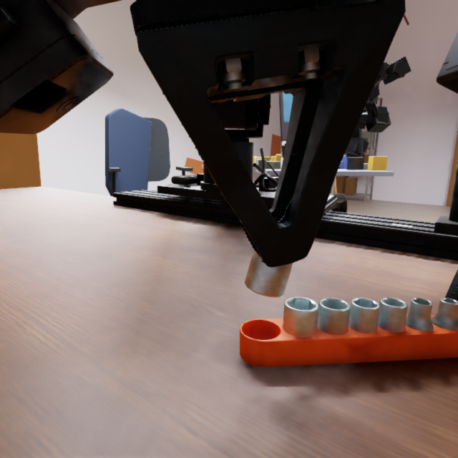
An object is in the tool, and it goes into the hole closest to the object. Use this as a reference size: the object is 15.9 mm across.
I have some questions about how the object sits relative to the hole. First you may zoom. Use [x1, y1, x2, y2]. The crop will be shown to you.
[200, 250, 320, 370]
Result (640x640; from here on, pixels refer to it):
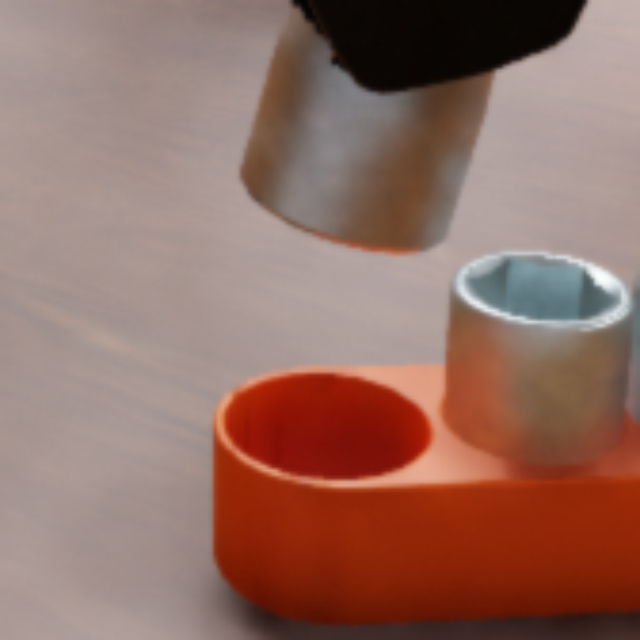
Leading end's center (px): (341, 207)
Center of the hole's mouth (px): (326, 423)
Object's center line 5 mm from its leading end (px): (359, 144)
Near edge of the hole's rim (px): (324, 478)
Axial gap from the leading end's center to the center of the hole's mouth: 19 mm
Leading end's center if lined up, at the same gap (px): (335, 190)
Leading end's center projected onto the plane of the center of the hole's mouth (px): (331, 444)
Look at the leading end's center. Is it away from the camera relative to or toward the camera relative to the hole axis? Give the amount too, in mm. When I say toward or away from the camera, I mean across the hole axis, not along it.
Toward, 3 mm
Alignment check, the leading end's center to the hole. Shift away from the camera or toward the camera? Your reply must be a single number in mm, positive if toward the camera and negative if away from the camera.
-3
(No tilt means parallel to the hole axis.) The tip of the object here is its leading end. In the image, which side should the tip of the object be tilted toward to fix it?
Right
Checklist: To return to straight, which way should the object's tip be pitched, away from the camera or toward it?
The tip should be pitched 3° away from the camera.
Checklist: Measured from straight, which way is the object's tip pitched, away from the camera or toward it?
The tip is pitched 3° toward the camera.
